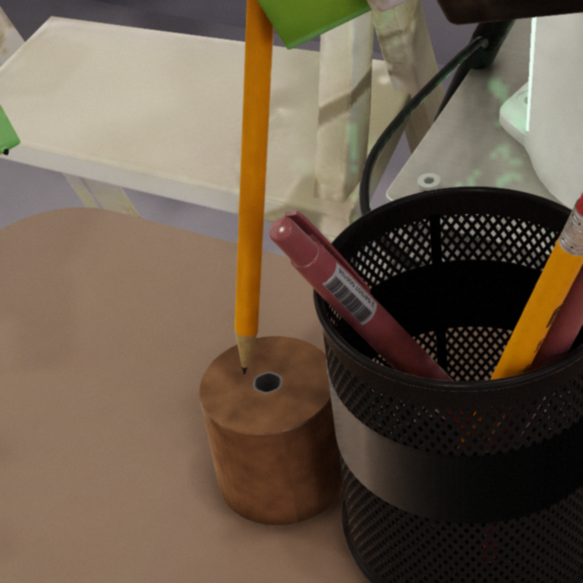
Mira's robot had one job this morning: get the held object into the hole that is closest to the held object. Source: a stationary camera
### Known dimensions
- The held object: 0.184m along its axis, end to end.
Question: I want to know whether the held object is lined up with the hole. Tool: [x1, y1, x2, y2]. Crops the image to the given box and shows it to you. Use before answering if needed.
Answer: [190, 300, 310, 420]
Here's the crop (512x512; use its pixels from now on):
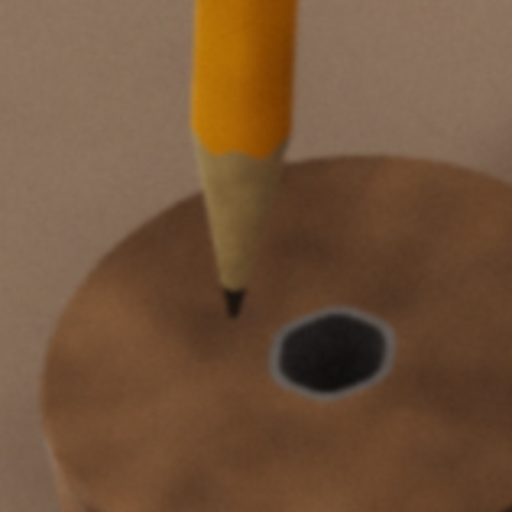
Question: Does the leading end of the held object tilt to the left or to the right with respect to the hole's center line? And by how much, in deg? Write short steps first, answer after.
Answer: Leading end at [233, 316]
20 mm back along its center line: [242, 105]
If it were straight, that would be at [195, 114]
The difference has a component of 47.7 px to the right
At about 14.2 px/mm, that's 47.7 / 14.2 = 3.4 mm
Its upper end leans asin(3.4 / 20) = 10° that way, so its leading end points to the left
Answer: left, 10°
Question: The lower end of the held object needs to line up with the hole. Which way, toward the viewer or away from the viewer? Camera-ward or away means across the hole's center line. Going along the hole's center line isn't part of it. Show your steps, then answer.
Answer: Leading end at [233, 316], hole at [332, 353]
Gap along the axis ≈ 3.0 mm
Pushed straight in, it lands at [238, 346]
Its miss has a component of 23.2 px away from the viewer
Scale that way ≈ 9.53 px/mm
Offset = 23.2 / 9.53 = 2.4 mm
Answer: toward
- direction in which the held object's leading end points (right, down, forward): [-0.05, 0.78, 0.62]
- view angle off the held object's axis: 48°
